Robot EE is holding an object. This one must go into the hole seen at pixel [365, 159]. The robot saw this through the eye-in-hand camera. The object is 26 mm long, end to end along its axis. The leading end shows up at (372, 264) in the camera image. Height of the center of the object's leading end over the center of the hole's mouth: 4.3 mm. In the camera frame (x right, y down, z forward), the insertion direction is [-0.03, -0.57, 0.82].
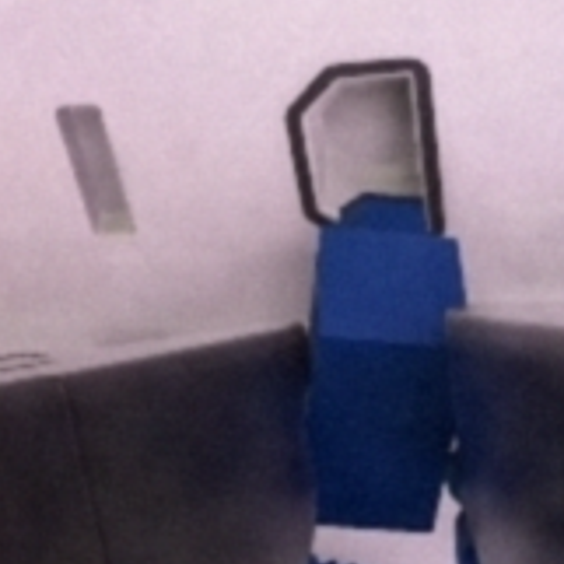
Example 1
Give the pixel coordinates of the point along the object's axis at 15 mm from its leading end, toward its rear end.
(375, 358)

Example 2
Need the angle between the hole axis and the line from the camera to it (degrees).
37

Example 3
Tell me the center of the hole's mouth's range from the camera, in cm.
11.3 cm

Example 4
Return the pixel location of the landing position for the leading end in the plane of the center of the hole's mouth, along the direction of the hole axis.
(372, 236)

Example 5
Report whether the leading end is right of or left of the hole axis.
Right

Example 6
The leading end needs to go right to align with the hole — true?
No

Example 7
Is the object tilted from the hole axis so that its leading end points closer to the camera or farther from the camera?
Farther

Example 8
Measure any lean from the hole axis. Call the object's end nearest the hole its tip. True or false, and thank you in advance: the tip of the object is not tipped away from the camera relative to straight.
False

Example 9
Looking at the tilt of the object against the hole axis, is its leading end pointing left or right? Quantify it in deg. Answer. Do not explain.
1° left

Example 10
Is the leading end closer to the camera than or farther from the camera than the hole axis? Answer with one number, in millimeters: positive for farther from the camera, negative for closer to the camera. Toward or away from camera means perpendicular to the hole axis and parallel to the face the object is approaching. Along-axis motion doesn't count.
9.9

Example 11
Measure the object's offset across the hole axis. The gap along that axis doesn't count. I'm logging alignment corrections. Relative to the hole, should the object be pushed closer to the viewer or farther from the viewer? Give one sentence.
It should be pushed closer to the viewer.
